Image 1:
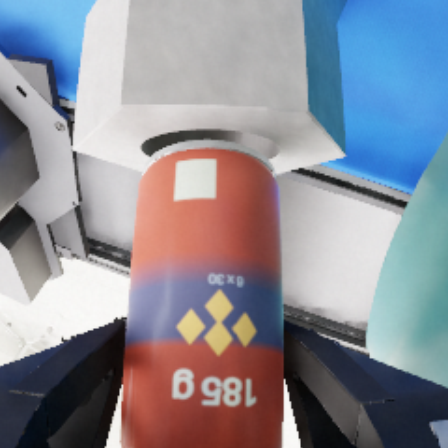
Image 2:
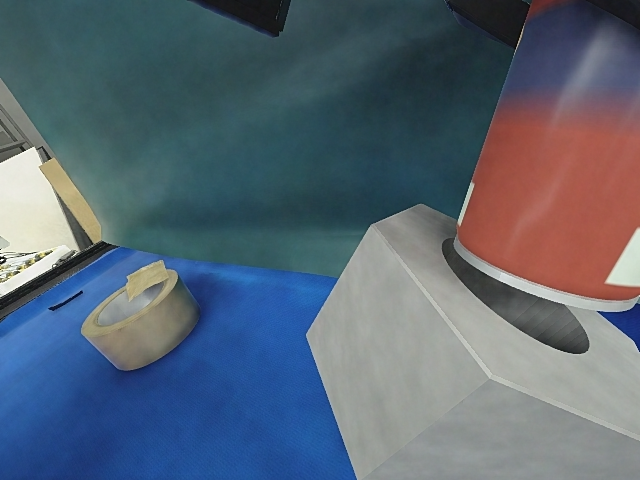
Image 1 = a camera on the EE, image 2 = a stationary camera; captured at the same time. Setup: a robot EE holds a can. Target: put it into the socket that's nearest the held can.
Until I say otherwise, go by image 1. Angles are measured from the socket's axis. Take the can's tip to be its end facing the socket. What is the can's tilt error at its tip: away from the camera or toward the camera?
The tip is off by 18° away from the camera.
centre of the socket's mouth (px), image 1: (210,150)
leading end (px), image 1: (209,177)
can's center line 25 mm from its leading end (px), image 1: (207,237)
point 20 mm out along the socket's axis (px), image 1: (209,201)
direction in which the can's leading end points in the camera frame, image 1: [0.03, -0.94, 0.33]
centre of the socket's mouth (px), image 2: (509,285)
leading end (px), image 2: (532,264)
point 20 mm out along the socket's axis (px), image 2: (554,242)
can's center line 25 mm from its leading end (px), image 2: (566,192)
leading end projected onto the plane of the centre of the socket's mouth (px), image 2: (510,286)
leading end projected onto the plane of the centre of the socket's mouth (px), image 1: (209,150)
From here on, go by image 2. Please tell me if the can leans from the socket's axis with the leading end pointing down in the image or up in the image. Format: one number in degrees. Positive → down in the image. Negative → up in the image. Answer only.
+17
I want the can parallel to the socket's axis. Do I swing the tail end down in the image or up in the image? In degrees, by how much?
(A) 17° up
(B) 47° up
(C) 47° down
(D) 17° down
D
